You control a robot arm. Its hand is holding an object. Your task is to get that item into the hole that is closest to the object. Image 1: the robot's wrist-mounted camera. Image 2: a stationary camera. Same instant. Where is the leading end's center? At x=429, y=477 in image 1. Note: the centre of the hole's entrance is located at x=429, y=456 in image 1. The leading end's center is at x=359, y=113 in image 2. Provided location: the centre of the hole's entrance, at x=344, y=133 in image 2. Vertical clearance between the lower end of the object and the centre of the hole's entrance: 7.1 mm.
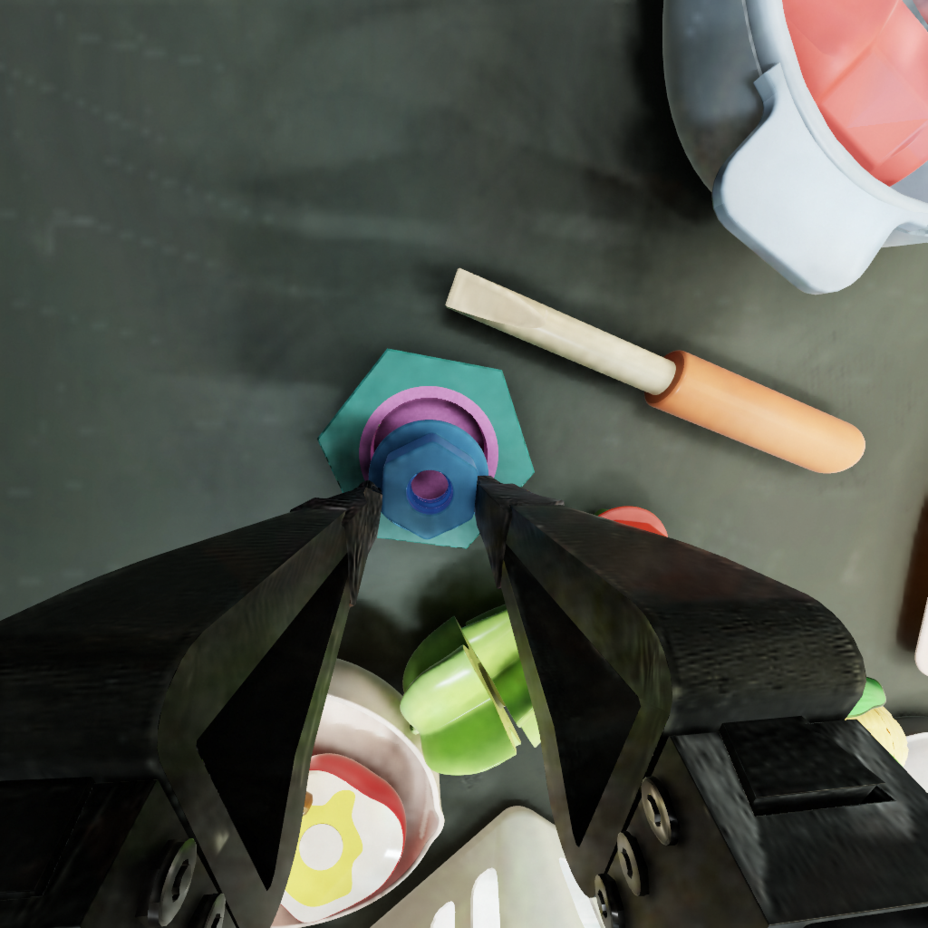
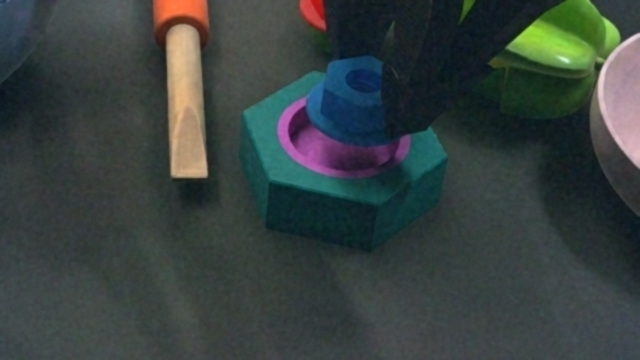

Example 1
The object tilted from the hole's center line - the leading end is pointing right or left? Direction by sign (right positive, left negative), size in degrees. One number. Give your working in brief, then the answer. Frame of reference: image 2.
Leading end at x=359, y=113
10 mm back along its center line: x=363, y=88
If it were straight, that would be at x=363, y=88
The difference has a component of 0.4 px right
At about 3.21 px/mm, that's 0.4 / 3.21 = 0.1 mm
Its rear end leans asin(0.1 / 10) = 1° that way, so its leading end points left
=> -1

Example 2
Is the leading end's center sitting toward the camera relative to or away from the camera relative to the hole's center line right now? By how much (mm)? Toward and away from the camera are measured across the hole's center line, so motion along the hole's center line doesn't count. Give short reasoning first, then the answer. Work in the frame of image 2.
Image 2: leading end at x=359, y=113, hole at x=344, y=133
Image 1: leading end at x=429, y=477, hole at x=429, y=456
Let g be the gap along the axis, d the offset away from image 2's camera, and s the offset to the right in image 2
s ≈ 4.0 mm
In image 2 it looks 7.0 mm out along the axis: 0.77 g + 0.64 d = 7.0
In image 1 it looks -0.3 mm across the axis (right is positive): 0.83 d - 0.56 s = -0.3
Solving: g = 7.1 mm, d = 2.3 mm
=> away, 2.3 mm

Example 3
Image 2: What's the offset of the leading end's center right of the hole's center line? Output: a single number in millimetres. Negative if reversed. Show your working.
Leading end at x=359, y=113, hole at x=344, y=133
Gap along the axis ≈ 7.1 mm
Pushed straight in, it lands at x=357, y=130
Its miss has a component of 12.4 px right
Scale that way ≈ 3.13 px/mm
Offset = 12.4 / 3.13 = 4.0 mm
=> 4.0
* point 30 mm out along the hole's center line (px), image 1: x=430, y=486
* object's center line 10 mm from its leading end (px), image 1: x=429, y=488
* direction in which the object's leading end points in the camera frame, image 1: [-0.09, -0.27, 0.96]
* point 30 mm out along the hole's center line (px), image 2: x=354, y=57
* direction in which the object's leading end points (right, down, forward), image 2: [-0.11, 0.74, 0.66]
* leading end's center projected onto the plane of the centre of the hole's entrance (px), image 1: x=429, y=471

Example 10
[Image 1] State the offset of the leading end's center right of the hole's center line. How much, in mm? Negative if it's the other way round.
-0.3
